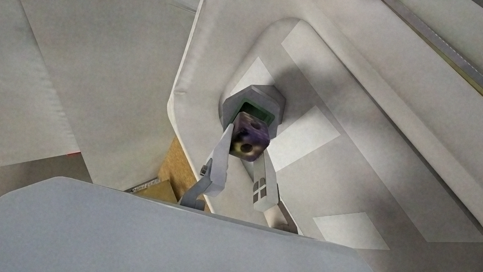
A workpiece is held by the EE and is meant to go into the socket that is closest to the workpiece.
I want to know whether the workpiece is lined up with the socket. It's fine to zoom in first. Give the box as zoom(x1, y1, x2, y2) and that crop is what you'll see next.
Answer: zoom(200, 70, 300, 170)
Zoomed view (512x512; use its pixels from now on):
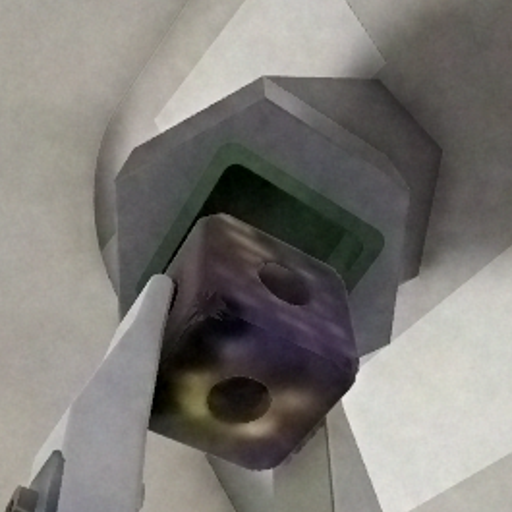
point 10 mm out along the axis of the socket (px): (257, 282)
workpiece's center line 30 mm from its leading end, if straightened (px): (236, 356)
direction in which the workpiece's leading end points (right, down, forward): [0.02, -0.63, 0.78]
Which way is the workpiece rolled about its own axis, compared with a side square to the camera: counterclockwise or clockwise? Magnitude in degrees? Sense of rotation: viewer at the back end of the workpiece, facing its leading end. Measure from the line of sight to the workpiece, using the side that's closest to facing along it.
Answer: clockwise, 31°
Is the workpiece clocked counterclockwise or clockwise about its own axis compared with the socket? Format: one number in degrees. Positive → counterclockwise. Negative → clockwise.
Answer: +1
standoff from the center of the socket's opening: 17 mm
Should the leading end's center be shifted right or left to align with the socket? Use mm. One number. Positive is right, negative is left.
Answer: +4
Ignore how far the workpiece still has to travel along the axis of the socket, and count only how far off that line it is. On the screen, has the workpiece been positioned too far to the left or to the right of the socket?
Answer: It has been positioned too far to the left.
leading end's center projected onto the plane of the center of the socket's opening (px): (239, 266)
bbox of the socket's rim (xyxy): [150, 158, 369, 363]
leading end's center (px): (238, 293)
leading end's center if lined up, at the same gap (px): (258, 294)
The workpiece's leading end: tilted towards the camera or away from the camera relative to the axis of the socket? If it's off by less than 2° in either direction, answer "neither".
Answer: towards
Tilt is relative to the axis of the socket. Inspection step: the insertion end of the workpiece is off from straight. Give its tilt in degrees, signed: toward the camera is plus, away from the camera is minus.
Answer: 13°
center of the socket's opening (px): (257, 267)
